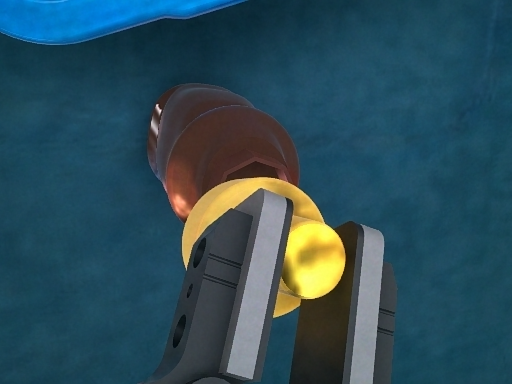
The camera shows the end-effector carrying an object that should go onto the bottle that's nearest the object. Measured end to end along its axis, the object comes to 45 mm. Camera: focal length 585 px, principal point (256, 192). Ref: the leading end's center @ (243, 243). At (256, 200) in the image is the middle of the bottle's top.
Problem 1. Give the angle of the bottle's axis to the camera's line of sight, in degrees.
21°
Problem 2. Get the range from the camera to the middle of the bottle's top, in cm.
19.8 cm
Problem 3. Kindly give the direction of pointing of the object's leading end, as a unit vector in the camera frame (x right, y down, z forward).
[-0.33, 0.00, 0.94]
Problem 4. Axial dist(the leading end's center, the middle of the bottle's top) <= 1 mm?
No
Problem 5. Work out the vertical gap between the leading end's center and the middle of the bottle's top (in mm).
35.9 mm
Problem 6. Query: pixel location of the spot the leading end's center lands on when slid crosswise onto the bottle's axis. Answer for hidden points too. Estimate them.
(286, 233)
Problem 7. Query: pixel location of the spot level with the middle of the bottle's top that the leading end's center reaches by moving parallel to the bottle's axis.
(219, 207)
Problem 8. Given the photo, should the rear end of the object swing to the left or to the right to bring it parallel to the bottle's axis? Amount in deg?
Left, 6°
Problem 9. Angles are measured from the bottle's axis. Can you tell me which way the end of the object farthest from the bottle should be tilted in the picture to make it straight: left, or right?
Left
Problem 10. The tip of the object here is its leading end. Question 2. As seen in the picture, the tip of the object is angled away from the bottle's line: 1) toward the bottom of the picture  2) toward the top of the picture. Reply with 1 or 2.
1
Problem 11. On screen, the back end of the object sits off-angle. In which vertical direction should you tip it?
Down
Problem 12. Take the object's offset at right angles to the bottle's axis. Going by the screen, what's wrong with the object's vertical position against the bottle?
It's low
